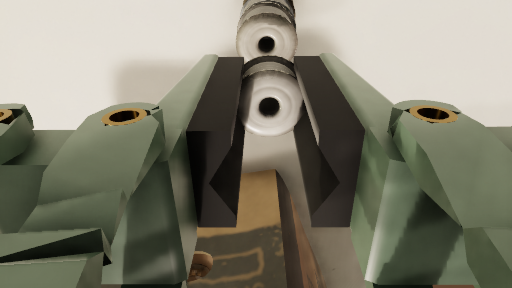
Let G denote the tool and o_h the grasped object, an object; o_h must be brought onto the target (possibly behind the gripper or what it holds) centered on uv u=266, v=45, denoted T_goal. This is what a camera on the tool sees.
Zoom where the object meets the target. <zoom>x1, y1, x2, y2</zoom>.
<zoom>200, 10, 360, 170</zoom>
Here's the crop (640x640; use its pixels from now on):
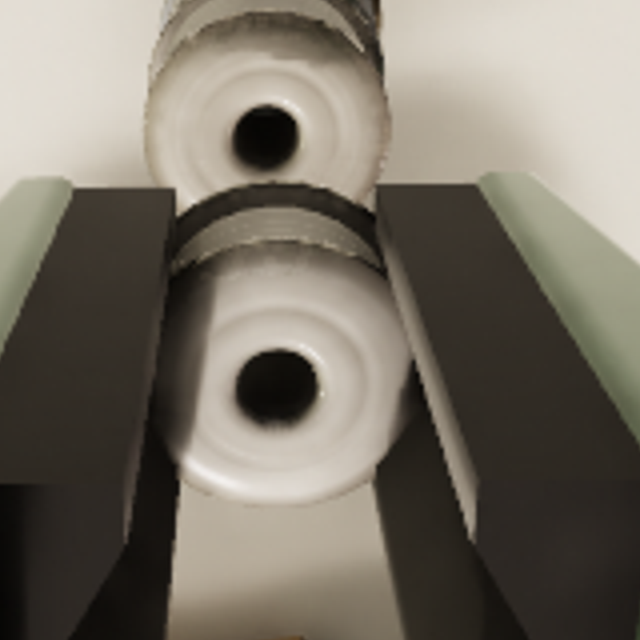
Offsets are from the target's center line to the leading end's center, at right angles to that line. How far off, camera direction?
4.2 mm too far from the camera.
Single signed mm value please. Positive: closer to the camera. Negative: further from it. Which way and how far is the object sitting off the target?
-4.2
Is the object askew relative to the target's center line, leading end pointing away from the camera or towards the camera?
away
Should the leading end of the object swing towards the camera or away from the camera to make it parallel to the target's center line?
towards
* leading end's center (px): (274, 311)
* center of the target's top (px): (266, 140)
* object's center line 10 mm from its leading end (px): (277, 375)
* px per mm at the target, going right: 11.4
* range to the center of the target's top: 12.1 cm
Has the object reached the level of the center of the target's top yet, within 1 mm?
no
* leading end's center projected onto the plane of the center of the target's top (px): (269, 184)
